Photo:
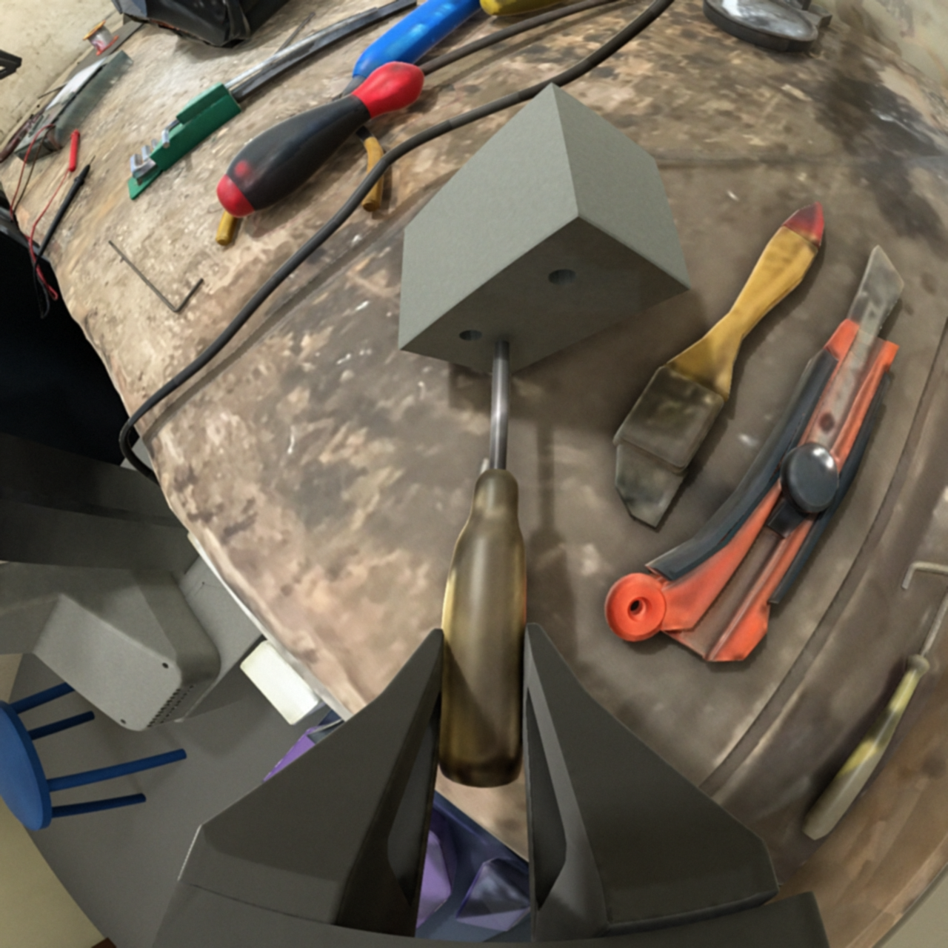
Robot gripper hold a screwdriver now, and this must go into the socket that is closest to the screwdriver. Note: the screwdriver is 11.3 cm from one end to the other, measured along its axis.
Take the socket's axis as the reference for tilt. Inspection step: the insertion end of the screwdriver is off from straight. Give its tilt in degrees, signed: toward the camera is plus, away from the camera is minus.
-6°
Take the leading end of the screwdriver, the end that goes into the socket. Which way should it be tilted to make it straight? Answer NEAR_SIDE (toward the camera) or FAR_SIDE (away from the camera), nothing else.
NEAR_SIDE
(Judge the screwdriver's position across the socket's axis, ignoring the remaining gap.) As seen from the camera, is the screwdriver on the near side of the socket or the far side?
far
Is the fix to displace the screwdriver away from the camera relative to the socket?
No
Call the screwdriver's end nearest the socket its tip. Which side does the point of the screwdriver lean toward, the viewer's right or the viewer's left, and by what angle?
The viewer's right, 3°
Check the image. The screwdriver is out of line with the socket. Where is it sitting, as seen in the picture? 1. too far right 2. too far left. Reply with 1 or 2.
1
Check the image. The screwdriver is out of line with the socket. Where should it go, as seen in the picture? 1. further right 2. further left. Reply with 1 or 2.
2
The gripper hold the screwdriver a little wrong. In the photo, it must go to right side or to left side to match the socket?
Left side
